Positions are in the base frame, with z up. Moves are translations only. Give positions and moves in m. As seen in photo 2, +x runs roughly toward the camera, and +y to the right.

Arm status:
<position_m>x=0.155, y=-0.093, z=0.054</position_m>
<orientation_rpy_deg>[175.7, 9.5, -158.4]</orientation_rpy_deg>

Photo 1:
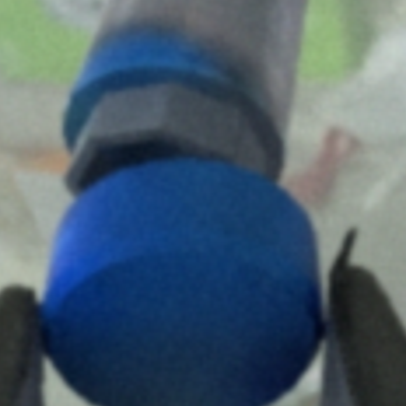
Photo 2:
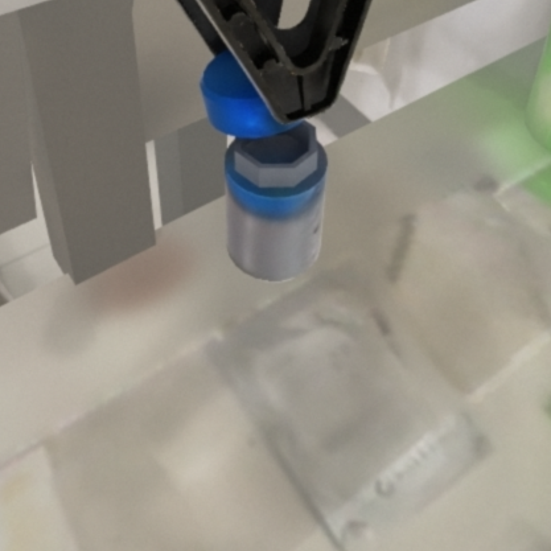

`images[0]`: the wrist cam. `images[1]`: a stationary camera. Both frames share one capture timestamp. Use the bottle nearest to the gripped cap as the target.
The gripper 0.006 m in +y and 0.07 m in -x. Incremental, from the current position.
x=-0.070, y=0.006, z=0.000
